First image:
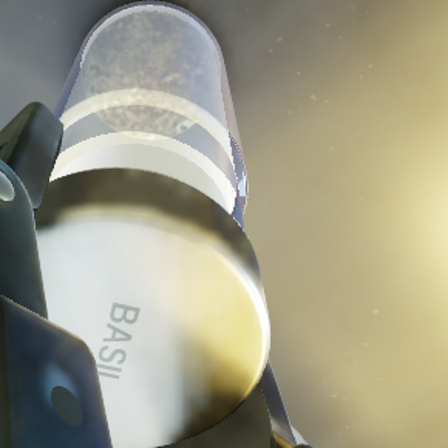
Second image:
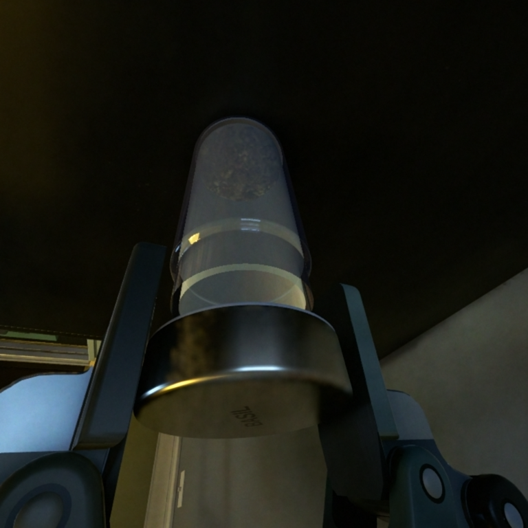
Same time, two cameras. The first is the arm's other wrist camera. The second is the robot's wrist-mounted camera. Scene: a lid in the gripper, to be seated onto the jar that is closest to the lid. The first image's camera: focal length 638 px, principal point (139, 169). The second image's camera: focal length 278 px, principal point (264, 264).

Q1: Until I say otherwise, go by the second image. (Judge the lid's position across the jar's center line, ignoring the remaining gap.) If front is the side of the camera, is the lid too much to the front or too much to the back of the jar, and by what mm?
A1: Too much to the front, 2 mm.
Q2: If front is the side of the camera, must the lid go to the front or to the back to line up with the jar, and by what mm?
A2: To the back, 2 mm.
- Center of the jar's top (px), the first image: (137, 197)
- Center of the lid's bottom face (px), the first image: (122, 287)
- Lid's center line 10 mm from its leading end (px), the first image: (116, 328)
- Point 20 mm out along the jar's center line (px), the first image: (130, 257)
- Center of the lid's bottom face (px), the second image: (244, 353)
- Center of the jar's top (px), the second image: (242, 278)
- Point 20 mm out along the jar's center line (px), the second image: (244, 337)
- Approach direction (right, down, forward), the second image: [-0.07, -0.73, 0.67]
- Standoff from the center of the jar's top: 26 mm
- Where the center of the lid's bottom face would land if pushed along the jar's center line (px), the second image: (242, 273)
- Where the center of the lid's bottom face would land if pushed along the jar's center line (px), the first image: (131, 206)
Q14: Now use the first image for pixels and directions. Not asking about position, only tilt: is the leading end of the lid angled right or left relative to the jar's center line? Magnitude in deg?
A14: 0°
